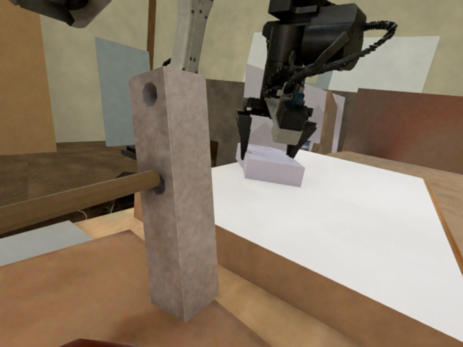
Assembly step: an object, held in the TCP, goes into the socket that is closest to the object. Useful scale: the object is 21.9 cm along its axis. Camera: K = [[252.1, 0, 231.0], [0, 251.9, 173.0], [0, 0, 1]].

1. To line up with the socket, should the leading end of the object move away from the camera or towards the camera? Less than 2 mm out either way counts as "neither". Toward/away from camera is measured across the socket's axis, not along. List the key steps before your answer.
Leading end at (154, 177), socket at (158, 184)
Gap along the axis ≈ 3.9 mm
Pushed straight in, it lands at (160, 176)
Its miss has a component of 4.2 px towards the camera
Scale that way ≈ 1.12 px/mm
Offset = 4.2 / 1.12 = 3.8 mm
Answer: away
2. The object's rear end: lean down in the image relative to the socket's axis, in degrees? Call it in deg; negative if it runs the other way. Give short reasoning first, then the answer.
Leading end at (154, 177)
50 mm back along its center line: (43, 208)
If it were straight, that would be at (41, 197)
The difference has a component of 10.5 px down in the image
At about 2.67 px/mm, that's 10.5 / 2.67 = 3.9 mm
Its rear end leans asin(3.9 / 50) = 4° that way, so its leading end points up in the image
Answer: 4
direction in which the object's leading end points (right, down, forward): [0.60, -0.21, 0.77]
